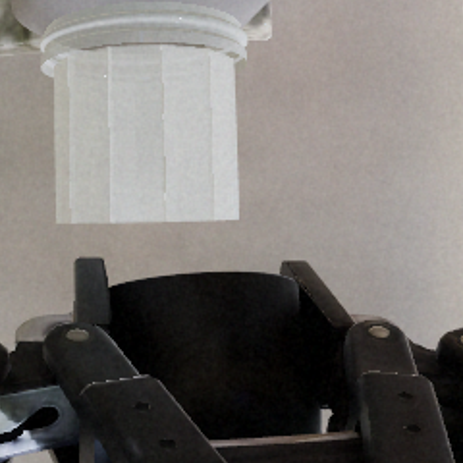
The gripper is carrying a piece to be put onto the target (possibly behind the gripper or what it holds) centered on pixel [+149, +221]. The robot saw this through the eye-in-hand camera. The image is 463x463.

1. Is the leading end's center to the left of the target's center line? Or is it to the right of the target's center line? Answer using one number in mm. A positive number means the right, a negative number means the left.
11

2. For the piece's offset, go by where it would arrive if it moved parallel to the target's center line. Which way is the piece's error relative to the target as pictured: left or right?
Right

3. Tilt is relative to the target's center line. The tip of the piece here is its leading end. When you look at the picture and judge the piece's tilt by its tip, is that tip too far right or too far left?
The tip is too far left.

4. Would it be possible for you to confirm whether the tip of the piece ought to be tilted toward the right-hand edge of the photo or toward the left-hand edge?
It ought to be tilted toward the right-hand edge.

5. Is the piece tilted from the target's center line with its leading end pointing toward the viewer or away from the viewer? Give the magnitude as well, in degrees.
away, 16 deg

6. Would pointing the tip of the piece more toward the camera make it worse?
No

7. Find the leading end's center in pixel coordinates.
(197, 290)

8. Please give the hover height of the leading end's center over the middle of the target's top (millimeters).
16 mm

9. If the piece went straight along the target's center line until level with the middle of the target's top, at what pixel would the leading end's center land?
(196, 220)
